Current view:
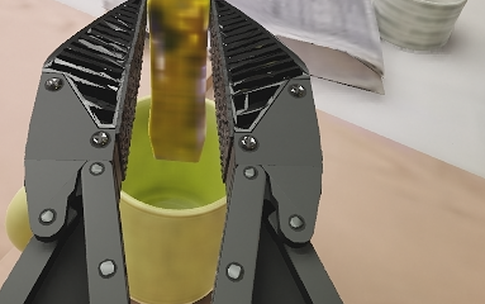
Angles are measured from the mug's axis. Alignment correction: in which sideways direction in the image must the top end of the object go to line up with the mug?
Right
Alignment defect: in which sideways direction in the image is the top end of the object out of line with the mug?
Left
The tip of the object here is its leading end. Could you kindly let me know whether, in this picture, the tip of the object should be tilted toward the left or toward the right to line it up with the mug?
The tip should be tilted toward the left.
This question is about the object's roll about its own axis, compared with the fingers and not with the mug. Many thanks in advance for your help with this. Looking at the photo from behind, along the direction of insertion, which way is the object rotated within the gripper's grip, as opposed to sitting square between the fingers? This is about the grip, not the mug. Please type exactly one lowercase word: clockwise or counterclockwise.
clockwise
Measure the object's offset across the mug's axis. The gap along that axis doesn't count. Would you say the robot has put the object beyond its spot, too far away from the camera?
No
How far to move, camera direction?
9 mm away from the camera.
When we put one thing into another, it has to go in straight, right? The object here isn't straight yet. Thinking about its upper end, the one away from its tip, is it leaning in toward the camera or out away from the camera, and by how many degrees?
Out away from the camera, 4 degrees.
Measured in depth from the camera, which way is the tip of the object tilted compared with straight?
Toward the camera
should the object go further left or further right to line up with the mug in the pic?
further left
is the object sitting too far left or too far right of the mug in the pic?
too far right
